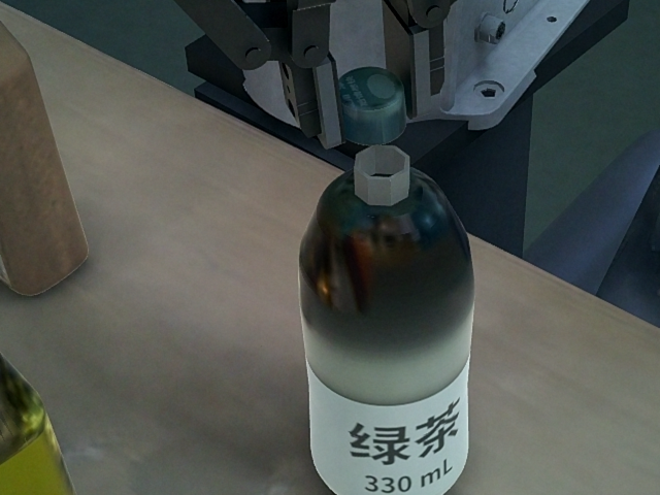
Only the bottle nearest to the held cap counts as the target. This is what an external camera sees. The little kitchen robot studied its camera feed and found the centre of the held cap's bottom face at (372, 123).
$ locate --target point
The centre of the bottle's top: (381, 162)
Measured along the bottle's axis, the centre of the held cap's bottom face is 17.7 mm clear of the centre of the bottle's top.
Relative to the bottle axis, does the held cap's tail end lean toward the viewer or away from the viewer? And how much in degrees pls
toward, 2°

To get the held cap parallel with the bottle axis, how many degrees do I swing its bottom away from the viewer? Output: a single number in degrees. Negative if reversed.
-2

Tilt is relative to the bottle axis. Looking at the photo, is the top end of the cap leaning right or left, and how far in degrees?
Left, 3°

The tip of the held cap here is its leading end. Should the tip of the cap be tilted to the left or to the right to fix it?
The tip should be tilted to the left.
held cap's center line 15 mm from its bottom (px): (368, 88)
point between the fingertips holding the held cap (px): (366, 100)
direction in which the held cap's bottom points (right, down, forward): [0.09, 0.70, 0.70]
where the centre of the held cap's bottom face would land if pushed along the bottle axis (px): (373, 164)
